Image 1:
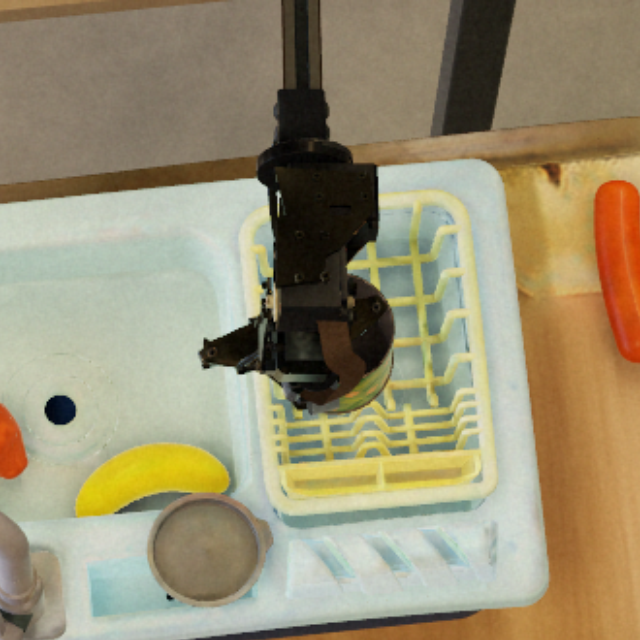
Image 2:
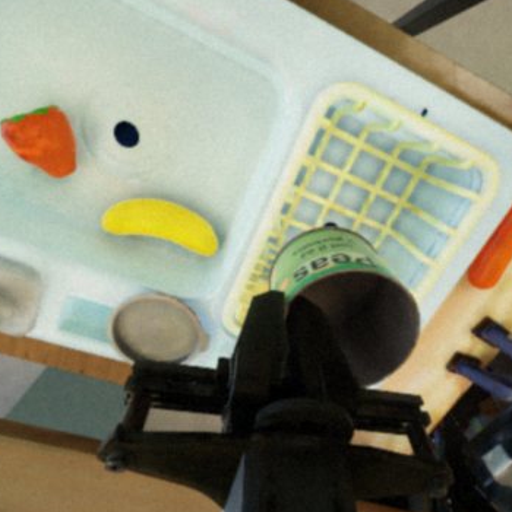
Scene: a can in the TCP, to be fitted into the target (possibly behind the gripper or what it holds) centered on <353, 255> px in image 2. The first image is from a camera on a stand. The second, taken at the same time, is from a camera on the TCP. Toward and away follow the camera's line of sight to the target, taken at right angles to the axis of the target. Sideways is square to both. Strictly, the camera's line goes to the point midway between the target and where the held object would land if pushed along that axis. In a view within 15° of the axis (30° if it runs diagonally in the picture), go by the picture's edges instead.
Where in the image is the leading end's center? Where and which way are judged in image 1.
(333, 357)

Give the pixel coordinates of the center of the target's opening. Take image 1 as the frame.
(368, 348)

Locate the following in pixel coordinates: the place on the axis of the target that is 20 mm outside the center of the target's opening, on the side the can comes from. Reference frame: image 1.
(369, 338)

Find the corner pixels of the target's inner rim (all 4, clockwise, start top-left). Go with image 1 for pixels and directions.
(249, 217), (454, 198), (488, 482), (279, 502)

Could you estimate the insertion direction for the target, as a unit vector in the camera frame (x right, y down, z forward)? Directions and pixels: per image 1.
[-0.02, 0.28, 0.96]

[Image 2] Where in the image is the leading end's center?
(325, 281)

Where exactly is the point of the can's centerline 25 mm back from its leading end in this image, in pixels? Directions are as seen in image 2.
(334, 302)

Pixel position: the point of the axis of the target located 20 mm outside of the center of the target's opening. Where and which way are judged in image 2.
(361, 267)

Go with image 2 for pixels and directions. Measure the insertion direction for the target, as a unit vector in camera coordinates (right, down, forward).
[-0.07, -0.41, 0.91]

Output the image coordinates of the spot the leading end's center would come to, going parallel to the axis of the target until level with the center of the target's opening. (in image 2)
(316, 259)

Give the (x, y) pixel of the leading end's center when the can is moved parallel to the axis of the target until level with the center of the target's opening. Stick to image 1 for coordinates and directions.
(332, 373)

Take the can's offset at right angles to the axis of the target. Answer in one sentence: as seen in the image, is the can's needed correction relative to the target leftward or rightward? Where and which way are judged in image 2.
Its needed correction is rightward.

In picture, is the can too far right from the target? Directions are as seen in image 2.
No

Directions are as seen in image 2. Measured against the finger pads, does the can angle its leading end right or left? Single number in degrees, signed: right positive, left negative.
1

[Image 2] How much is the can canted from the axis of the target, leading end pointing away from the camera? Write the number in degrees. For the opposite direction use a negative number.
1

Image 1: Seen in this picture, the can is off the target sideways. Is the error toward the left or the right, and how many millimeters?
Toward the left, 18 mm

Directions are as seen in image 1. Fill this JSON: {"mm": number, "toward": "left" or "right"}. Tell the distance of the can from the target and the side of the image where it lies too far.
{"mm": 18, "toward": "left"}
